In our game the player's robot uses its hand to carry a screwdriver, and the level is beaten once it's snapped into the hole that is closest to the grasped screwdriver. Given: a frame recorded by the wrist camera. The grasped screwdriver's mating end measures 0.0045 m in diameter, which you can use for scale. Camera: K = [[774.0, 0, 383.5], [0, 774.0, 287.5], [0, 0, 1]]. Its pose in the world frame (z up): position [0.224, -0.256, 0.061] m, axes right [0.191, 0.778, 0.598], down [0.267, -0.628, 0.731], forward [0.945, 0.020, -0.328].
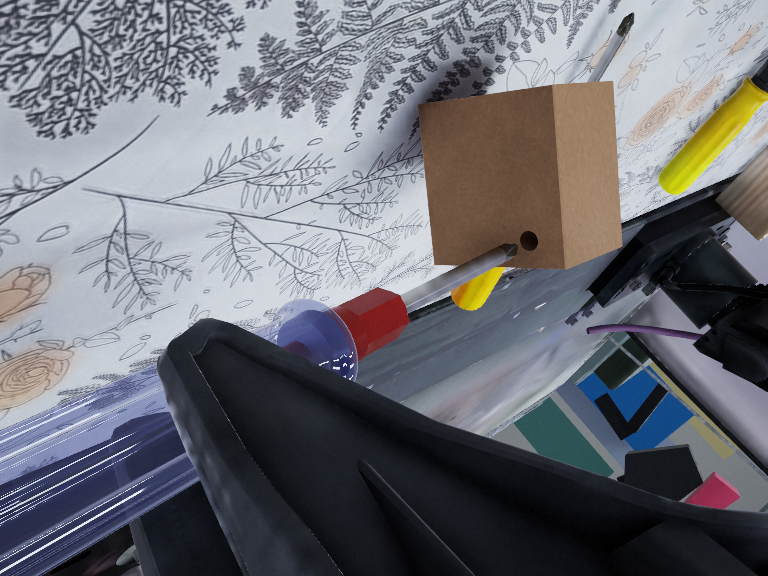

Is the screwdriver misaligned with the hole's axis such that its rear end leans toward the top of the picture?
no
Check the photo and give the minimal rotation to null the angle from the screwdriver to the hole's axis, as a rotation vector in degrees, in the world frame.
[3, -4, 0]
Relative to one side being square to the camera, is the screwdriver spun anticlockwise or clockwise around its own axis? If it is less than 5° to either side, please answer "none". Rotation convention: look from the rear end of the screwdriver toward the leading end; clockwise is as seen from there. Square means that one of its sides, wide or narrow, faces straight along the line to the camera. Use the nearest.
clockwise
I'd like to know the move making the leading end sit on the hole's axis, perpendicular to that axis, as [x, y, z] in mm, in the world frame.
[-1.2, 1.3, 0.6]
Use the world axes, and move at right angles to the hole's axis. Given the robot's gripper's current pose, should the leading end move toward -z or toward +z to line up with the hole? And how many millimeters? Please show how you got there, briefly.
Move toward the bottom of the picture ≈ -0.3 mm, along [0.31, -0.35, 0.88]
Move further from the camera ≈ -1.8 mm, along [0.59, -0.66, -0.47]
z: -0.3 × 0.88 + -1.8 × -0.47 = 0.6 mm
Final answer: +z, 0.6 mm
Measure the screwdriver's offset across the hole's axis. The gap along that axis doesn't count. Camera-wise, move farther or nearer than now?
Nearer
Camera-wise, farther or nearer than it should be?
Farther
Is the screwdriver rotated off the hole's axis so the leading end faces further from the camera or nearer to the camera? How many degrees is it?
further, 2°
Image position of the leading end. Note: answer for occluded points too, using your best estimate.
(516, 246)
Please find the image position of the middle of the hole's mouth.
(528, 241)
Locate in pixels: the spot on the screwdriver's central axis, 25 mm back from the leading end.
(468, 271)
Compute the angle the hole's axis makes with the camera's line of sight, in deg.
33°
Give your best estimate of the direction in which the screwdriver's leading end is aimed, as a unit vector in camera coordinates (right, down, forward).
[0.61, -0.29, 0.74]
